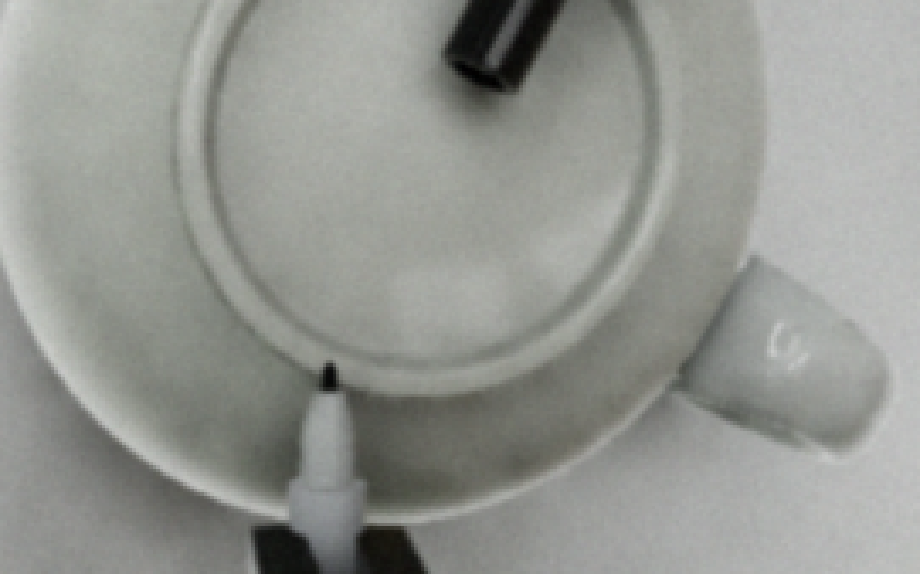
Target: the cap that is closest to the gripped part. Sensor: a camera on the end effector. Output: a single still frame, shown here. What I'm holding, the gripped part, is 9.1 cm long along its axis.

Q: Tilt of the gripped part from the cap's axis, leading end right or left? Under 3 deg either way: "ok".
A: Left
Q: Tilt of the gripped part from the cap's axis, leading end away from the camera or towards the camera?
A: Towards
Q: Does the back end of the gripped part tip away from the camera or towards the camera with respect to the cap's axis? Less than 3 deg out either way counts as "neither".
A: Away
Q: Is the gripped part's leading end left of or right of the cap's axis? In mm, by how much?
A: Left, 0.1 mm
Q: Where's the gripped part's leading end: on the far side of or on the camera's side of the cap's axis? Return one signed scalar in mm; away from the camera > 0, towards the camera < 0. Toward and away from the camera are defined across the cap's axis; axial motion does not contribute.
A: 4.4
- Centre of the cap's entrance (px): [478, 75]
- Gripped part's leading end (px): [330, 358]
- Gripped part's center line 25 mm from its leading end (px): [325, 550]
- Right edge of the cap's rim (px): [507, 89]
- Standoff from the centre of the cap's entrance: 36.7 mm
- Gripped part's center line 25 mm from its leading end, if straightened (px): [239, 533]
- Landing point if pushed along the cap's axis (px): [473, 82]
